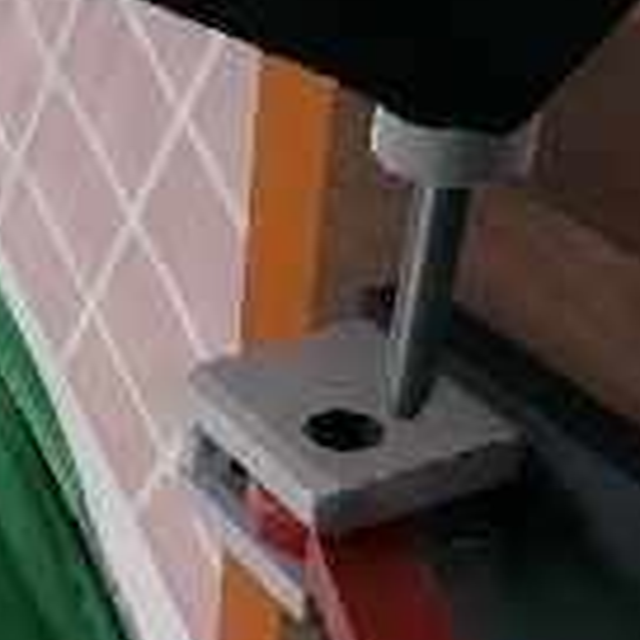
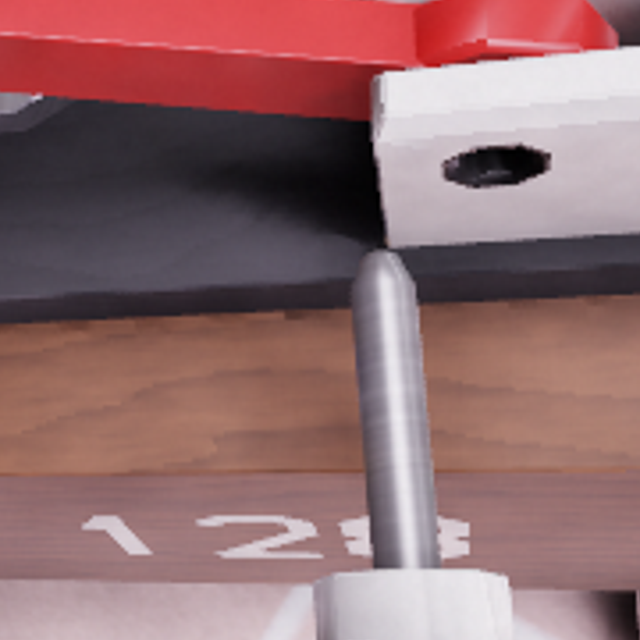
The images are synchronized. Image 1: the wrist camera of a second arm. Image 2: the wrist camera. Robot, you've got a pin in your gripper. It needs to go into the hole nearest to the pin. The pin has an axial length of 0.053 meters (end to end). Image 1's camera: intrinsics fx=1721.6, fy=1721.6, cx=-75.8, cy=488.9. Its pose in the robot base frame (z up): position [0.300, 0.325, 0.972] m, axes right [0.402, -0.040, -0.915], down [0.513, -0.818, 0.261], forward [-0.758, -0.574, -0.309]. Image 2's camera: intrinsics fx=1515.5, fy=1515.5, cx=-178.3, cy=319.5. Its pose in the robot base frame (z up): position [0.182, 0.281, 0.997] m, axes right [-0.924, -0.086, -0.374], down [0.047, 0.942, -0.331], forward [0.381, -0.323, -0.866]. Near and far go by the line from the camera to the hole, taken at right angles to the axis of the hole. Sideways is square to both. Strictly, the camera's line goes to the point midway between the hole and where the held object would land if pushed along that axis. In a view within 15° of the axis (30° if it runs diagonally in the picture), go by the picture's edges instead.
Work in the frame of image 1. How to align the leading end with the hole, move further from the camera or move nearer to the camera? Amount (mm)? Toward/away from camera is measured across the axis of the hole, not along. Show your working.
Image 1: leading end at (402, 415), hole at (344, 431)
Image 2: leading end at (379, 254), hole at (495, 166)
Let g be the gap along the axis, d the offset away from image 1's camera, and s the offset to the right in image 1
s ≈ 5.5 mm
In image 1 it looks 2.1 mm out along the axis: 0.84 g + 0.54 d - 0.01 s = 2.1
In image 2 it looks -9.0 mm across the axis (right is positive): 0.75 d - 0.66 s = -9.0
Solving: g = 7.2 mm, d = -7.2 mm
So: further, 7.2 mm

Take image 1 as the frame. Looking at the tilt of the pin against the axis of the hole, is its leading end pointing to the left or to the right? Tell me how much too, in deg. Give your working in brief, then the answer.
Leading end at (402, 415)
20 mm back along its center line: (437, 225)
If it were straight, that would be at (429, 231)
The difference has a component of 7.6 px to the right
At about 11.28 px/mm, that's 7.6 / 11.28 = 0.7 mm
Its tail end leans asin(0.7 / 20) = 2° that way, so its leading end points to the left
So: left, 2°

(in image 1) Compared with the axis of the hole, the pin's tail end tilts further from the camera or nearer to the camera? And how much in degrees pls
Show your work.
If it were straight, the pin would be seen about 58° from end-on
It's seen about 63° from end-on
Its tail end leans 63 - 58 = 5° further from the camera, so its leading end points nearer to the camera
So: further, 5°
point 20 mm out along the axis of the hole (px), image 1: (364, 260)
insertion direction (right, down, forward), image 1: [0.04, 0.82, 0.57]
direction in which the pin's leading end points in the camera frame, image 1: [-0.02, 0.86, 0.51]
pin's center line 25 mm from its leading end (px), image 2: (406, 563)
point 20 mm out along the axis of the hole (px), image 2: (510, 403)
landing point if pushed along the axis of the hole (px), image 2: (376, 173)
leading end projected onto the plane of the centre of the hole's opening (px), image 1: (394, 475)
